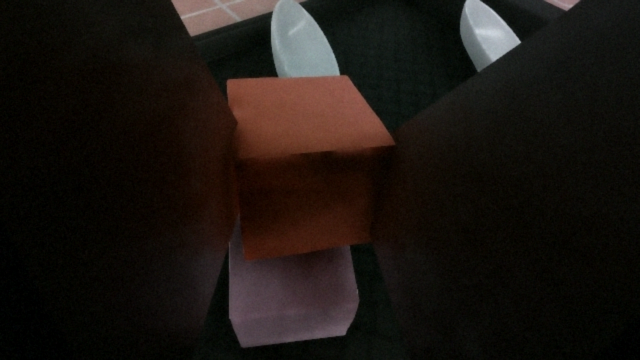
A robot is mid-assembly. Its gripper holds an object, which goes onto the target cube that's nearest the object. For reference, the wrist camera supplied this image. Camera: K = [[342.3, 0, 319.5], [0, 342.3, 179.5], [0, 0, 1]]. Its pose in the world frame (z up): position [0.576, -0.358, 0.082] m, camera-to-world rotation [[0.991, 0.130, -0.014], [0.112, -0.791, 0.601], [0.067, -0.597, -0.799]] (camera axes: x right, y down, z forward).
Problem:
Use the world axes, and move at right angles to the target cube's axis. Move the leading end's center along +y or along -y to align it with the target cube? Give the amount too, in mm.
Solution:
12.7 mm -y
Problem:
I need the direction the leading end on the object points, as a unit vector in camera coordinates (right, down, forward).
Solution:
[-0.07, 0.77, 0.63]
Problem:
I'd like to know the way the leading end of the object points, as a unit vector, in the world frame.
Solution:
[0.02, -0.24, -0.97]
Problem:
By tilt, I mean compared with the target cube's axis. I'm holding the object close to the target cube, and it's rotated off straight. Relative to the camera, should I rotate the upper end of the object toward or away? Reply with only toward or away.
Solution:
toward
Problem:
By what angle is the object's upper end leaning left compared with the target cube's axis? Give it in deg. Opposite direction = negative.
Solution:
-1
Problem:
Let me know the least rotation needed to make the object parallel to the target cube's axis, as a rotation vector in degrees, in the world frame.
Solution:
[14, 1, 0]
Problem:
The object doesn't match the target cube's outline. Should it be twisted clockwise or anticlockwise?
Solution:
clockwise
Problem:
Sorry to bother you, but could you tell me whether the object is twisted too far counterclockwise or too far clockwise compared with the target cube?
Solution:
Counterclockwise
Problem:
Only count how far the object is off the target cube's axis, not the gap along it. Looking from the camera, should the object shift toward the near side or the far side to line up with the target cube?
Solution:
Near side
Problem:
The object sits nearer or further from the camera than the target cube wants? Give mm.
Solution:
Further, 12.5 mm.
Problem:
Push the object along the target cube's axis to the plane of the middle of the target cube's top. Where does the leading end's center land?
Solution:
(297, 212)
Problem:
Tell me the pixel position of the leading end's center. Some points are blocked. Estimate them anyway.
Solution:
(298, 203)
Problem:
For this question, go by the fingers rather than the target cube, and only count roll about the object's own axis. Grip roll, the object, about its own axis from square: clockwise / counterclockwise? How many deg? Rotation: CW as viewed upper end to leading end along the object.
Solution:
12 degrees counterclockwise
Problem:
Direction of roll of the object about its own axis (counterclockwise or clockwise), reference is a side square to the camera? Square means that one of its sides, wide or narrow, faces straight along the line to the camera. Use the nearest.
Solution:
Counterclockwise
